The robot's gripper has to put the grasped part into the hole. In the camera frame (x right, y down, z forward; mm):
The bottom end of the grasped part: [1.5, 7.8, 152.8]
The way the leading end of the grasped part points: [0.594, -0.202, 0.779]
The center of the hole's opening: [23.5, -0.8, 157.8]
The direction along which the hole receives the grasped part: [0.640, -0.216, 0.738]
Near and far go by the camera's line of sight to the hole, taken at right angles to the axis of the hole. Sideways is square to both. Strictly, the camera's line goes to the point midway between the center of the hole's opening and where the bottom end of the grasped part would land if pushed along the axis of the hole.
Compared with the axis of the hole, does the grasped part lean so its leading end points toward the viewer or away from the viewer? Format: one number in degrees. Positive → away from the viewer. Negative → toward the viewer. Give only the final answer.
4

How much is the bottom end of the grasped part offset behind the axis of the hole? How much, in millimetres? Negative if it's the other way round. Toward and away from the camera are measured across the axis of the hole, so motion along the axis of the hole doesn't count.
14.1

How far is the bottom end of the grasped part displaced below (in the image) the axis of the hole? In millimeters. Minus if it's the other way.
0.1
